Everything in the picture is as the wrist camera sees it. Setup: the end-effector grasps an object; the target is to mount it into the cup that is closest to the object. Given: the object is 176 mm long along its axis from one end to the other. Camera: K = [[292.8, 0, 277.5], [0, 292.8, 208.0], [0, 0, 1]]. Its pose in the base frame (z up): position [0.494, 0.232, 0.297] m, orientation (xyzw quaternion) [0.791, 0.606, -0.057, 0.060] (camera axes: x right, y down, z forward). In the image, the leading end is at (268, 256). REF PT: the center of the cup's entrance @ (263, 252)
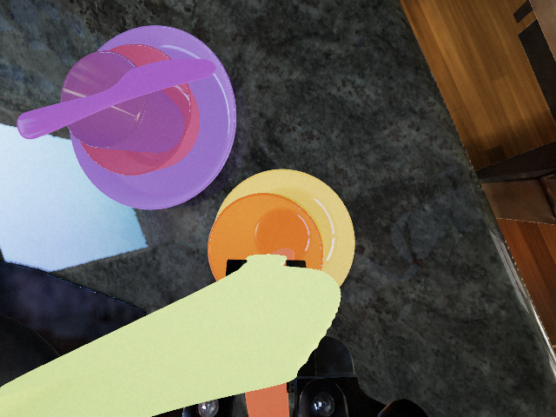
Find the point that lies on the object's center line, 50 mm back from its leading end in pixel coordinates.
(265, 261)
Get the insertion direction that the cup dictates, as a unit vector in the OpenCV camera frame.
[0.16, -0.03, 0.99]
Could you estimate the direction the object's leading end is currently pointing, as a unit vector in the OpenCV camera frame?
[-0.01, 0.13, 0.99]
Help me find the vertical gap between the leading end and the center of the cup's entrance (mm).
6.9 mm
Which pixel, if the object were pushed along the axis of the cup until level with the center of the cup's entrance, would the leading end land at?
(270, 254)
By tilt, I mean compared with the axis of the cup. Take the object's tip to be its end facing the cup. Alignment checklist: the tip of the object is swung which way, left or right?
left
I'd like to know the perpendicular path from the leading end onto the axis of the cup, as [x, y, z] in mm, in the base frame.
[-2.7, -4.0, 0.0]
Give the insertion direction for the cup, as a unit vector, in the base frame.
[0.00, 0.00, -1.00]
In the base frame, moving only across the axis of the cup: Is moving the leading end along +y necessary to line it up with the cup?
no
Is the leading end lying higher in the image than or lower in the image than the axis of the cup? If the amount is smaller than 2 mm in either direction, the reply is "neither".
neither
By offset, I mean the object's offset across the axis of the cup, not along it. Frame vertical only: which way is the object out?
Toward the bottom
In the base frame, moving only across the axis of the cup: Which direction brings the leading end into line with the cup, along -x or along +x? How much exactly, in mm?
-x, 2.7 mm
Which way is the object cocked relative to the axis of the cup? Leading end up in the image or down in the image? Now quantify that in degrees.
down, 9 degrees
